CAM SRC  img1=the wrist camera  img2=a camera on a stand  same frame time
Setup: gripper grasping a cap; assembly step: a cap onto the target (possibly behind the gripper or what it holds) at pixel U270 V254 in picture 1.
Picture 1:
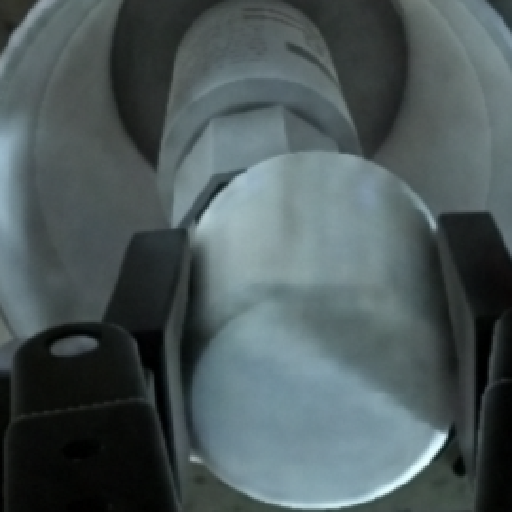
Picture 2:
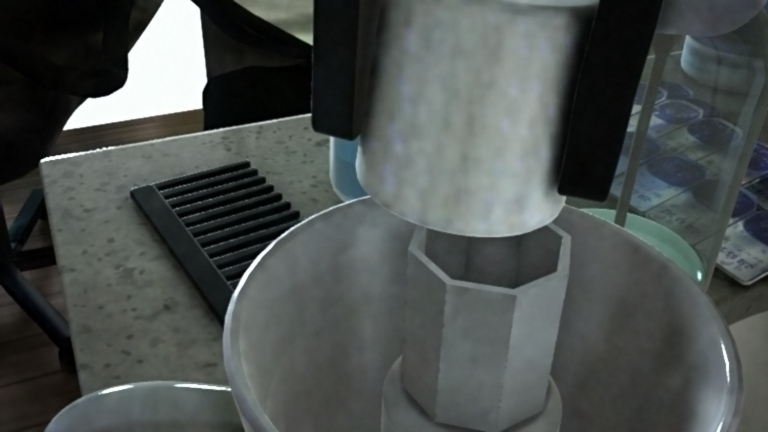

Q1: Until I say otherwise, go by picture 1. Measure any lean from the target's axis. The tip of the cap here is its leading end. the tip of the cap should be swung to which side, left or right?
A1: left
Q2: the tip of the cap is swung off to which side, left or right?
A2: right
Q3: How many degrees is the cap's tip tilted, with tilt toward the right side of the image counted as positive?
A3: 4.4°
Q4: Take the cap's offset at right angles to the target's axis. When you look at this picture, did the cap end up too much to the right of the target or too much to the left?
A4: right
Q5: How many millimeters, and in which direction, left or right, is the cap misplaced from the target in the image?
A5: 6.3 mm, right
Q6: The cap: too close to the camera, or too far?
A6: Too close
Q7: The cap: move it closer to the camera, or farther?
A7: Farther
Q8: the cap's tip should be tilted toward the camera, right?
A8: no
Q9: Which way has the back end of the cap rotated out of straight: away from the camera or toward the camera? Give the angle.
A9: Away from the camera, 6.3°
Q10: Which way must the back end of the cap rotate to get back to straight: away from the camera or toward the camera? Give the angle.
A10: Toward the camera, 6.3°
